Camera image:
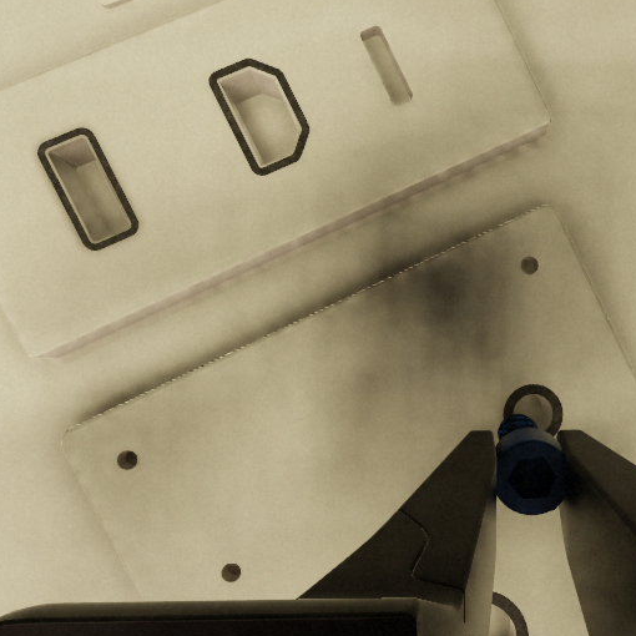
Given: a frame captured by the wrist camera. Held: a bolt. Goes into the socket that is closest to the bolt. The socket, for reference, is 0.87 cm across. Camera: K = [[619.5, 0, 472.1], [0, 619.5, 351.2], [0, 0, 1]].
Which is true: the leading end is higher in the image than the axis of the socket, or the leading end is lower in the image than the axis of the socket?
lower
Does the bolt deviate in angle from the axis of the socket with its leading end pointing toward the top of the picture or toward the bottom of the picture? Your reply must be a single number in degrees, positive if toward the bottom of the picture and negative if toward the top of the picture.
-7
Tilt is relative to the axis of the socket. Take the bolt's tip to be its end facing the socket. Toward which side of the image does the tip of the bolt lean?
Right
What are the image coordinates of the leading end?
(517, 432)
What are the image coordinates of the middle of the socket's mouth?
(533, 414)
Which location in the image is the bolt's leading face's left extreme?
(497, 432)
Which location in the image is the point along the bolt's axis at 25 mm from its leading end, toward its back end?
(528, 469)
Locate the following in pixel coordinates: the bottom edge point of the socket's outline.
(533, 435)
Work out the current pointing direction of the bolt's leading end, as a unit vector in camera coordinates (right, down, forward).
[0.00, -0.12, 0.99]
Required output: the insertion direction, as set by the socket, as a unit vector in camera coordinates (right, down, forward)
[-0.12, 0.01, 0.99]
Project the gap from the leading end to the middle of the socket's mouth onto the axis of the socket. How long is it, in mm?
Unclear from nearly end-on: about 0 to 10 mm. A side view would help.
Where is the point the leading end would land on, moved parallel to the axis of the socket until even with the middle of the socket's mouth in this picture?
(514, 430)
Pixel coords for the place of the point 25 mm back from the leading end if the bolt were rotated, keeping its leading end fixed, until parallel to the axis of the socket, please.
(546, 451)
